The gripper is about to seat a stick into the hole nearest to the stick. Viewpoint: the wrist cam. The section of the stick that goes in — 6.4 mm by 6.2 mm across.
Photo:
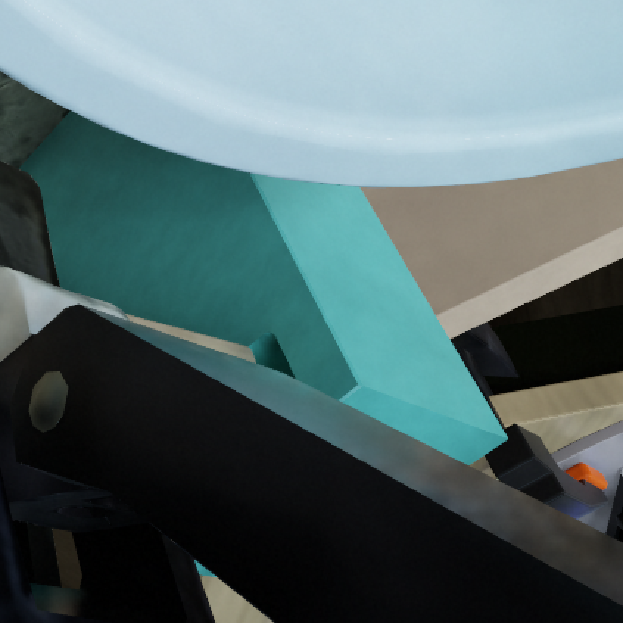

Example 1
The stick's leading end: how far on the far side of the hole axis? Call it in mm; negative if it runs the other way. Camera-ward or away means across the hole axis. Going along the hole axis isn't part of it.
2.4

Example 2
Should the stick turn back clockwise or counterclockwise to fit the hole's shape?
counterclockwise

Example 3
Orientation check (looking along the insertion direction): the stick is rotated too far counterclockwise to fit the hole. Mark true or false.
False
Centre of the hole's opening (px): (258, 376)
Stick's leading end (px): (242, 373)
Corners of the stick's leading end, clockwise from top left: (221, 366), (251, 344), (264, 381), (234, 402)
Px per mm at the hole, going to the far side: 5.3
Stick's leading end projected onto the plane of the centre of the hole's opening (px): (246, 374)
